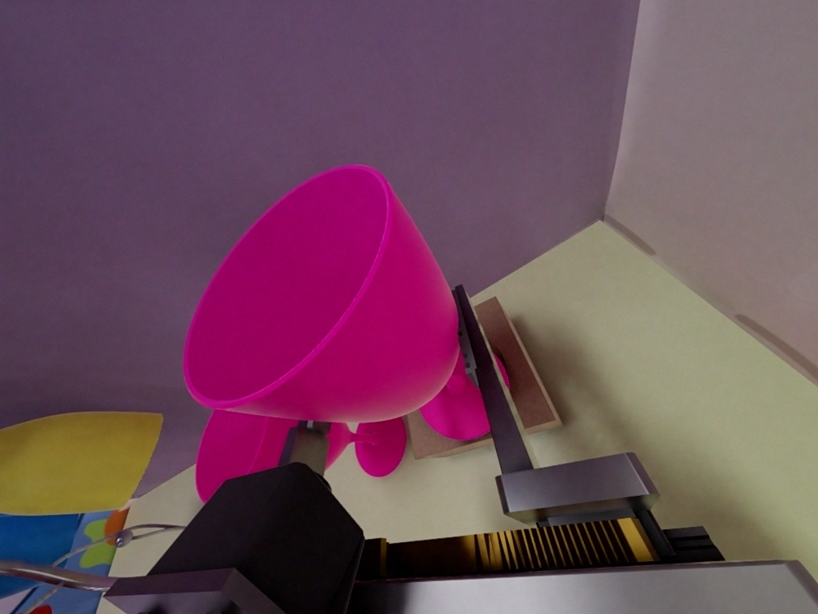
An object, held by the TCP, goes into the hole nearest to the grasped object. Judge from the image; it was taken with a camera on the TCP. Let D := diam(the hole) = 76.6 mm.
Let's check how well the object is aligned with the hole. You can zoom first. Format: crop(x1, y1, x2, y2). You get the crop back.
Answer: crop(170, 150, 580, 560)
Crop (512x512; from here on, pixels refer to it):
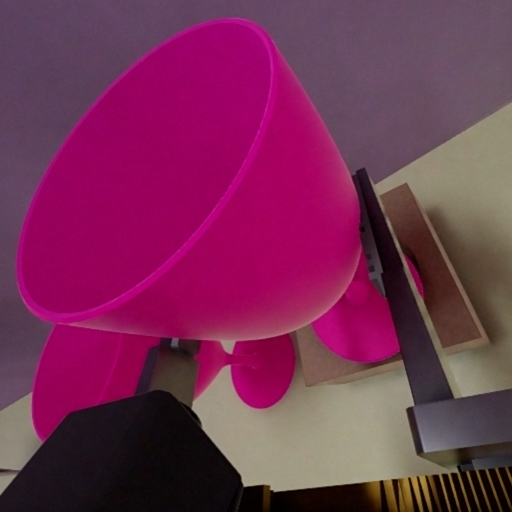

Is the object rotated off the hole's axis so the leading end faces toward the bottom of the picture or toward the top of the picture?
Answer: Down

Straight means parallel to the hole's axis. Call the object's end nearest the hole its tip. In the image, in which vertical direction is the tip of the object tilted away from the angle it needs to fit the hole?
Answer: Down

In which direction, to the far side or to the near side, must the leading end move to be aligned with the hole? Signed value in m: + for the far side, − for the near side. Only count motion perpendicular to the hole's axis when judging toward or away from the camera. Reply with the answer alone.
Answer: +0.0086

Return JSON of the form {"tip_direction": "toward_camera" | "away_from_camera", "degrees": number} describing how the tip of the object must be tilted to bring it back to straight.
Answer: {"tip_direction": "toward_camera", "degrees": 2}

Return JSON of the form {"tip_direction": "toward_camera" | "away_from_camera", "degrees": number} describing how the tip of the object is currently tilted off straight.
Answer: {"tip_direction": "away_from_camera", "degrees": 2}

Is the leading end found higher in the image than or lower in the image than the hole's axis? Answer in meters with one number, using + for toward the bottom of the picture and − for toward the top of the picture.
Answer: +0.0097

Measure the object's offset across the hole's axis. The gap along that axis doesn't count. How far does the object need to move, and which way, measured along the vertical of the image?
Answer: 9.7 mm toward the top

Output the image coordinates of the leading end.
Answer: (360, 295)

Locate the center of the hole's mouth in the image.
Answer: (362, 279)

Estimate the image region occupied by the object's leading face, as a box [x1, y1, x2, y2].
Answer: [307, 239, 423, 362]

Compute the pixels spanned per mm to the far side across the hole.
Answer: 1.4

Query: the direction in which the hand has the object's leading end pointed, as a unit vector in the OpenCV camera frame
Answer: [0.47, 0.45, 0.76]

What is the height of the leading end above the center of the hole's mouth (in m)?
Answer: 0.0118 m

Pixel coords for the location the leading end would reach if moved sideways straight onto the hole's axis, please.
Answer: (355, 275)

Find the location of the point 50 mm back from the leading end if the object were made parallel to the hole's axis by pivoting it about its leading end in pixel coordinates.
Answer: (323, 278)

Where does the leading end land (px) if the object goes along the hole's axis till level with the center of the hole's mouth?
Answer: (367, 298)
